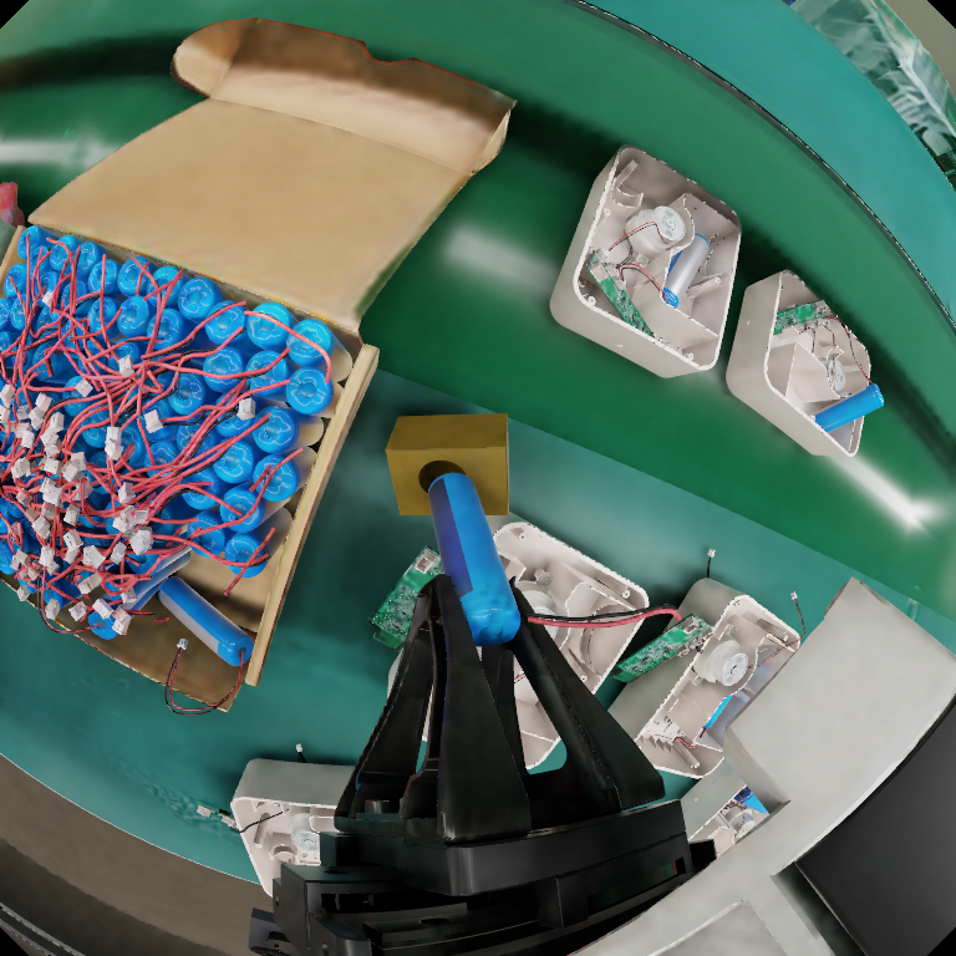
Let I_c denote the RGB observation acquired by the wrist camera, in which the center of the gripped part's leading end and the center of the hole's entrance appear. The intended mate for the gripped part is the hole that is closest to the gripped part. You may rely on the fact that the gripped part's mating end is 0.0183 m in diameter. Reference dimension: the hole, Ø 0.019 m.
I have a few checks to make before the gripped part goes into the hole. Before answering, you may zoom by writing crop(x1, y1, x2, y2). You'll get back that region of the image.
crop(340, 420, 580, 660)
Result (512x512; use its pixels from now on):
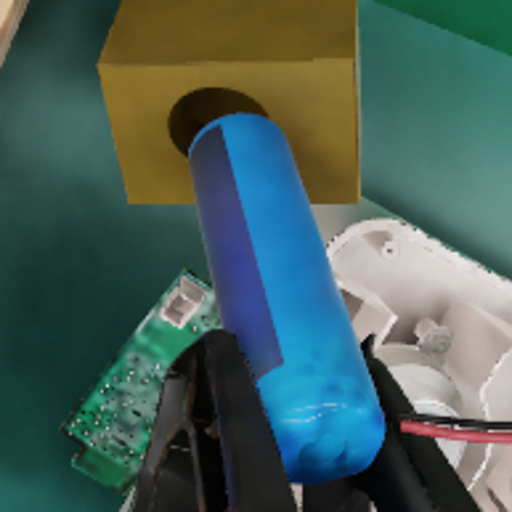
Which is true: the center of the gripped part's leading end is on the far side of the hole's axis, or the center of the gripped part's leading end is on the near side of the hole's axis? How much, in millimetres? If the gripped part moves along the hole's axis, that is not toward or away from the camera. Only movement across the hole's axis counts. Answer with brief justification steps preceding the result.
Leading end at (237, 152), hole at (219, 129)
Gap along the axis ≈ 2.9 mm
Pushed straight in, it lands at (239, 142)
Its miss has a component of 9.0 px to the far side
Scale that way ≈ 4.26 px/mm
Offset = 9.0 / 4.26 = 2.1 mm
So: 2.1 mm to the far side
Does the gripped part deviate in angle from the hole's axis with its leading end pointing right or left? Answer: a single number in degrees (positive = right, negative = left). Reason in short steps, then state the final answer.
Leading end at (237, 152)
50 mm back along its center line: (296, 363)
If it were straight, that would be at (200, 379)
The difference has a component of 91.1 px right
At about 7.08 px/mm, that's 91.1 / 7.08 = 12.9 mm
Its tail end leans asin(12.9 / 50) = 15° that way, so its leading end points left
So: -15
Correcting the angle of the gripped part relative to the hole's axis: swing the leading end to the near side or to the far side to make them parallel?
near side
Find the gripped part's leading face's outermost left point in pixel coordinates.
(187, 151)
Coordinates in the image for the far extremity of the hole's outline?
(213, 168)
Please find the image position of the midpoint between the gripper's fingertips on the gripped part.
(278, 362)
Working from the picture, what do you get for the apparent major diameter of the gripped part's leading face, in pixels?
101
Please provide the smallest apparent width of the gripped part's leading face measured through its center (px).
80
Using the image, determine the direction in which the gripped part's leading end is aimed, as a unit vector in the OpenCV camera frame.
[-0.21, -0.57, 0.79]
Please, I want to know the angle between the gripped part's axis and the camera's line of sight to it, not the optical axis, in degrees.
38
